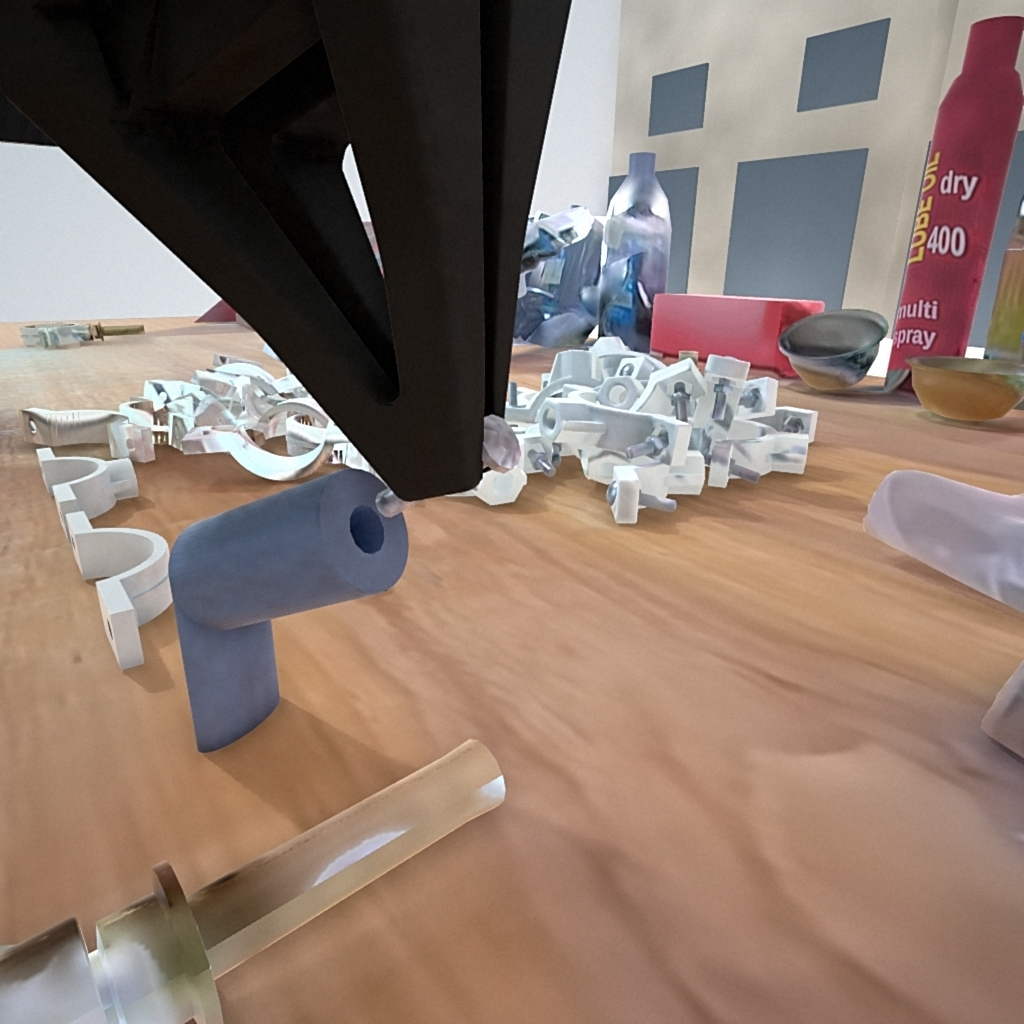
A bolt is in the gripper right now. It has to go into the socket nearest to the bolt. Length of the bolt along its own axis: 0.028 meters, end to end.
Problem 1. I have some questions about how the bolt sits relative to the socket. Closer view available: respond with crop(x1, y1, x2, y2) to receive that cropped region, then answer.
crop(260, 370, 580, 690)
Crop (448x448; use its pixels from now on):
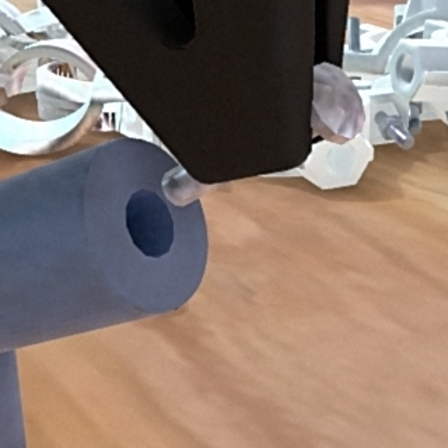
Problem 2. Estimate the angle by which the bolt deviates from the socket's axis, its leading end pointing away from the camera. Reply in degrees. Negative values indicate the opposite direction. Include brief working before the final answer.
If it were straight, the bolt would be seen about 52° from end-on
It's seen about 44° from end-on
Its tail end leans 52 - 44 = 8° nearer to the camera, so its leading end points further from the camera
=> 8
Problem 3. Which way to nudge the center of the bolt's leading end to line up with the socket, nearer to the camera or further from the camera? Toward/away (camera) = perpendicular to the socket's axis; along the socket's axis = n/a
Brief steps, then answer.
Leading end at [177, 188], socket at [150, 223]
Gap along the axis ≈ 8.5 mm
Pushed straight in, it lands at [124, 205]
Its miss has a component of 18.9 px nearer to the camera
Scale that way ≈ 5.36 px/mm
Offset = 18.9 / 5.36 = 3.5 mm
=> further
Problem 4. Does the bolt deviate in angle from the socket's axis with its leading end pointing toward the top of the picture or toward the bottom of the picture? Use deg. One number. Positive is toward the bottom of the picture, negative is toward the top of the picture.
7
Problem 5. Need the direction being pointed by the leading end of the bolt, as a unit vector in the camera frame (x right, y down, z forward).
[-0.73, 0.33, 0.60]
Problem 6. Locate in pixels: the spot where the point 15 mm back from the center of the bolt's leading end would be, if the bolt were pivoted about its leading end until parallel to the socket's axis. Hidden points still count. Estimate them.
[279, 155]
